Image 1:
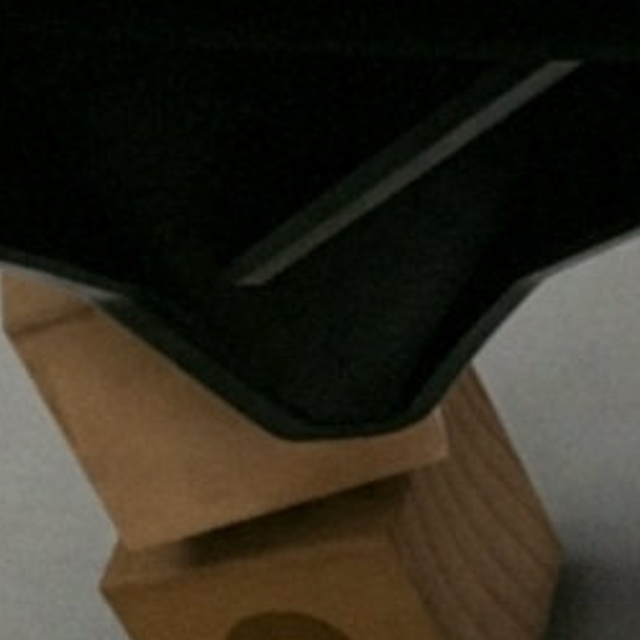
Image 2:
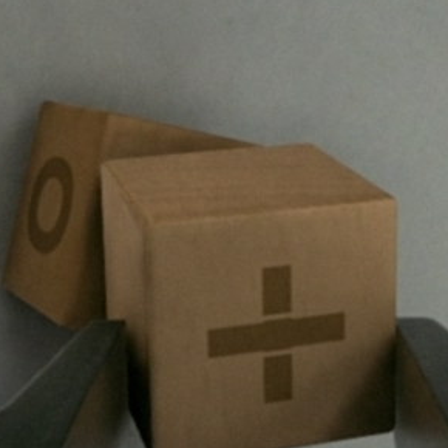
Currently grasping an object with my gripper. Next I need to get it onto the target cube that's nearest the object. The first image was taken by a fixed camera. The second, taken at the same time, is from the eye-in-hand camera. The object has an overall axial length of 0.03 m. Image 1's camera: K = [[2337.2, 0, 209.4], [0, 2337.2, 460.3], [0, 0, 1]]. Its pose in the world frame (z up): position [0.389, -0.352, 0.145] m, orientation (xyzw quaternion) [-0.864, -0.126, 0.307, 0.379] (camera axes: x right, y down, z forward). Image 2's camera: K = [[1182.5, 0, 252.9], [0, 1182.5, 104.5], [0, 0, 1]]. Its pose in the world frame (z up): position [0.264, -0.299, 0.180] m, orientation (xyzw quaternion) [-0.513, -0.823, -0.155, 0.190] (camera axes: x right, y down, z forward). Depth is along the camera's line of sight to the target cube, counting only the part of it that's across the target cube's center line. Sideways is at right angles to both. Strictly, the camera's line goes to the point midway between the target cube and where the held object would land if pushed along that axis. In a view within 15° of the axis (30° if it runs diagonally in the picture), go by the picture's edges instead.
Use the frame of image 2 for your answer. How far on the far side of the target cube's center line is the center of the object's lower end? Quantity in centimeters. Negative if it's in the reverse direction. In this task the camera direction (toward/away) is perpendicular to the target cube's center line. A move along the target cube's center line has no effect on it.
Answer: +0.24
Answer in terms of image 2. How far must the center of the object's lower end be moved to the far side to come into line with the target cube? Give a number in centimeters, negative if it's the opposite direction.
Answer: -0.24
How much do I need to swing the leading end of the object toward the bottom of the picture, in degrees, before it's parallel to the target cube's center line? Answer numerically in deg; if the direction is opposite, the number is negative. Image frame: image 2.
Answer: +11
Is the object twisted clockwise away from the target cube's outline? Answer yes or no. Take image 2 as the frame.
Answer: No
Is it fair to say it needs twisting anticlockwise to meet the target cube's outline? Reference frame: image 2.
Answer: No
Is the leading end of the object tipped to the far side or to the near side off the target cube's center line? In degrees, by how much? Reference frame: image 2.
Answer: far side, 8°
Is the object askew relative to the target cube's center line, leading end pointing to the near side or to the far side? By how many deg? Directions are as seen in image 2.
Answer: far side, 8°
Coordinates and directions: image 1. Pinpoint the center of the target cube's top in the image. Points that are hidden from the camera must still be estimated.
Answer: x=276, y=451
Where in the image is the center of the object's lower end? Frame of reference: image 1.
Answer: x=270, y=391
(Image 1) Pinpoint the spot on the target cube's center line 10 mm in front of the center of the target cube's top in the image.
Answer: x=229, y=370
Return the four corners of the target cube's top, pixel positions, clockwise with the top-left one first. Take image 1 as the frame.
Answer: x=179, y=378, x=456, y=318, x=390, y=538, x=90, y=590
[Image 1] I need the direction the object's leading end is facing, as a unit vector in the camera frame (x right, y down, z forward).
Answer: [0.32, 0.63, 0.70]
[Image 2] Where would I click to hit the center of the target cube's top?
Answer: x=183, y=236
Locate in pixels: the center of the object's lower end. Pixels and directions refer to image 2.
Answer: x=211, y=254
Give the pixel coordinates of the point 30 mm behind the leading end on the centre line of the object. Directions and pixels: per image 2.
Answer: x=277, y=334
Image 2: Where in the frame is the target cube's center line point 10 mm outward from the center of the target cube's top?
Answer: x=214, y=248
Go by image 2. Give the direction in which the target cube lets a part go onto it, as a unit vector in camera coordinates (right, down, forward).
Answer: [-0.47, -0.06, 0.88]
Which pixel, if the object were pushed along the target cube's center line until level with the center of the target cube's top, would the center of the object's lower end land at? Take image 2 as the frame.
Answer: x=195, y=247
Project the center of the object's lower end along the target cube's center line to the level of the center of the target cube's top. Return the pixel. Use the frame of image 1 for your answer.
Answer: x=294, y=433
